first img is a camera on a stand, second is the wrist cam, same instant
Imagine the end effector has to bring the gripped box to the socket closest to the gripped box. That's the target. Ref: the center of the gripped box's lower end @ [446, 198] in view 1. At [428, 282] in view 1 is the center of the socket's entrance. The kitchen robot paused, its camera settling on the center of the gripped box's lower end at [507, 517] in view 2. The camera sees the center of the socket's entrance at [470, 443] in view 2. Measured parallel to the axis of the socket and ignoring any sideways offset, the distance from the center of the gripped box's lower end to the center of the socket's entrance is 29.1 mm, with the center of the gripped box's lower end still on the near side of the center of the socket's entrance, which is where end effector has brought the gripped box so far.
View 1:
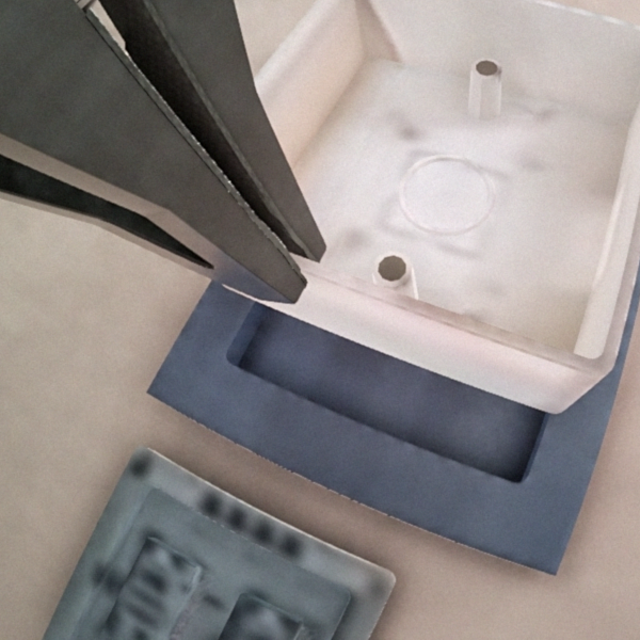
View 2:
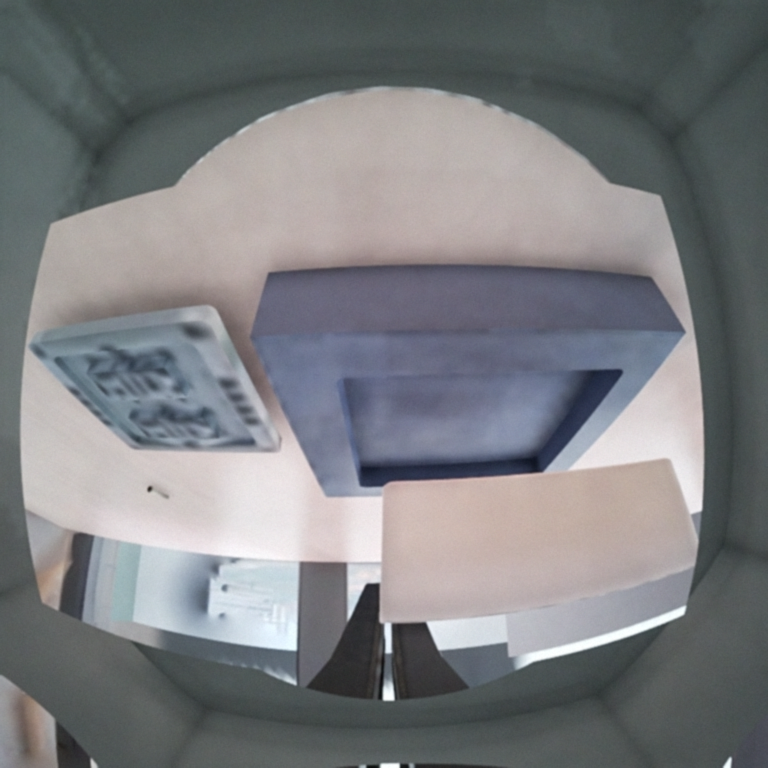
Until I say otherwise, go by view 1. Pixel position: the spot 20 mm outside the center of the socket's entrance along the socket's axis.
[427, 247]
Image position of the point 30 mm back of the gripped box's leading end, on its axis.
[445, 114]
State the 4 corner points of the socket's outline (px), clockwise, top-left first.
[355, 131], [609, 209], [524, 486], [222, 359]
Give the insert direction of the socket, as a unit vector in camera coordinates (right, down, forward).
[0.07, 0.52, 0.85]
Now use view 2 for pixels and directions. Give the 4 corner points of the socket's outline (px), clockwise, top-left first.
[335, 377], [626, 368], [539, 476], [359, 487]
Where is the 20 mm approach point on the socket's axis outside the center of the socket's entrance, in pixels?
[477, 494]
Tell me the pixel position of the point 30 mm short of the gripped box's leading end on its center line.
[517, 602]
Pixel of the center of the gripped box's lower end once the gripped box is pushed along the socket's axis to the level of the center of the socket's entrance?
[495, 443]
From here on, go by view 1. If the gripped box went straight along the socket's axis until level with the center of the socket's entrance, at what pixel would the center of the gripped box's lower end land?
[444, 255]
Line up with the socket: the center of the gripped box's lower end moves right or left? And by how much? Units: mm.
left, 4.6 mm
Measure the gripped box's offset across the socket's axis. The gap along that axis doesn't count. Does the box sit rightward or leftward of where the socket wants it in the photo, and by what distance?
Rightward, 4.6 mm
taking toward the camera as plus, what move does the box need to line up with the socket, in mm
+8.9 mm
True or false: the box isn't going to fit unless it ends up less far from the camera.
True
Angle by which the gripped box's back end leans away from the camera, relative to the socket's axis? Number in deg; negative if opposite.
0
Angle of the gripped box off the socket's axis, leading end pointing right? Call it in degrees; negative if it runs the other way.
1
